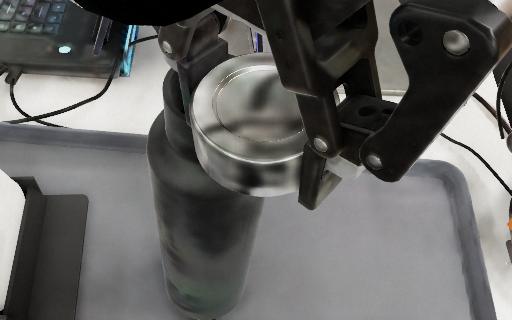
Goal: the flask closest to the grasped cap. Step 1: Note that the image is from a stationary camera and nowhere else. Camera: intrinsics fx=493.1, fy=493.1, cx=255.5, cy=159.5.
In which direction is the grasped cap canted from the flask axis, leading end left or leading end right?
right
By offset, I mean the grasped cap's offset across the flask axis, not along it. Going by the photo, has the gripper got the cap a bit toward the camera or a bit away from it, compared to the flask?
A bit toward the camera, 38.4 mm.
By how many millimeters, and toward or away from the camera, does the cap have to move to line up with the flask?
38.4 mm away from the camera.
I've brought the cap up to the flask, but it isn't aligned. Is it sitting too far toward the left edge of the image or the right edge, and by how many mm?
The right edge, 24.3 mm
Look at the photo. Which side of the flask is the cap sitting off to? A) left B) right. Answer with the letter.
B
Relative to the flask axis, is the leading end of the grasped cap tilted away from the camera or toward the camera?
toward
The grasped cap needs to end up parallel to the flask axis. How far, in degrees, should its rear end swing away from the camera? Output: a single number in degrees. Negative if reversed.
-2.4
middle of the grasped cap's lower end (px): [264, 139]
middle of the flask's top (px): [214, 87]
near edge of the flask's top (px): [208, 128]
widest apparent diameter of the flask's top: 104 px
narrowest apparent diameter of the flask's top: 77 px
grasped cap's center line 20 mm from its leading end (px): [264, 105]
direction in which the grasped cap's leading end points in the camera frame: [0.01, 0.60, 0.80]
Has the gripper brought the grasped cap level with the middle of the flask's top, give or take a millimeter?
no
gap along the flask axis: 14.5 mm
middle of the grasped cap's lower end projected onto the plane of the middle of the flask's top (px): [260, 158]
